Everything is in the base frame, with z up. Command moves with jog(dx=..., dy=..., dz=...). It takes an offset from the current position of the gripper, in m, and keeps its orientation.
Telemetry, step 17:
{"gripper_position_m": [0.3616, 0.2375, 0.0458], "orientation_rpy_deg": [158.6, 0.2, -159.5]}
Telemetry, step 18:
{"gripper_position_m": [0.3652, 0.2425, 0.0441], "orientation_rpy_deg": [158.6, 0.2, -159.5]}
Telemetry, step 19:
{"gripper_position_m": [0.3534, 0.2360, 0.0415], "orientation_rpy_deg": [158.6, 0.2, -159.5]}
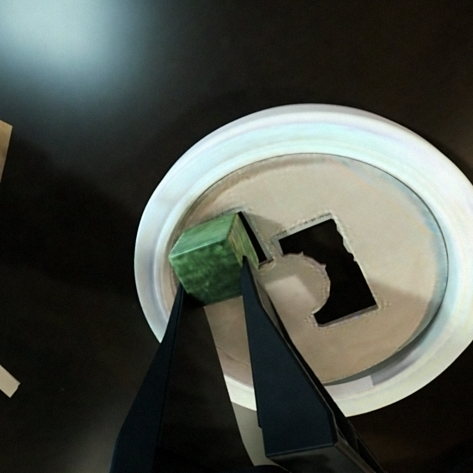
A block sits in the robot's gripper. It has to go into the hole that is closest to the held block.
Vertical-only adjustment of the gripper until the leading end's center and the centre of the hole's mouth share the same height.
jog(dx=0.0000, dy=0.0000, dz=-0.0034)

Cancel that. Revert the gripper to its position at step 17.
jog(dx=0.0082, dy=0.0015, dz=0.0043)
